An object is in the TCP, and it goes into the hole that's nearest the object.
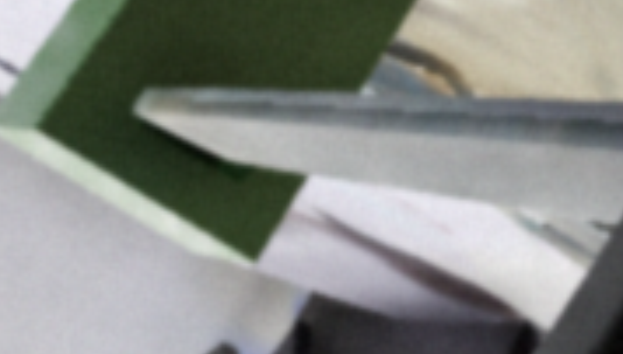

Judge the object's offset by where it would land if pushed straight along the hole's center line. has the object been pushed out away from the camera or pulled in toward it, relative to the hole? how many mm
pulled in toward the camera, 4.3 mm
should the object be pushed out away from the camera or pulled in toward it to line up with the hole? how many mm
pushed out away from the camera, 4.3 mm
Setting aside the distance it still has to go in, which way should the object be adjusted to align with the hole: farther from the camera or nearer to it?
Farther
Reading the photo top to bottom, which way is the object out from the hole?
Toward the top
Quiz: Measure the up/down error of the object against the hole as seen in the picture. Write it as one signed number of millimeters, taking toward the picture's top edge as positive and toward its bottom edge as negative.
+1.7 mm
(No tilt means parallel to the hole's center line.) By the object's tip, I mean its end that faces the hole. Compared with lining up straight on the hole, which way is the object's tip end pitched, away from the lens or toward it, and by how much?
Away from the lens, 5.8°
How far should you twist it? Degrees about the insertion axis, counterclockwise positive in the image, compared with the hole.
-4.6
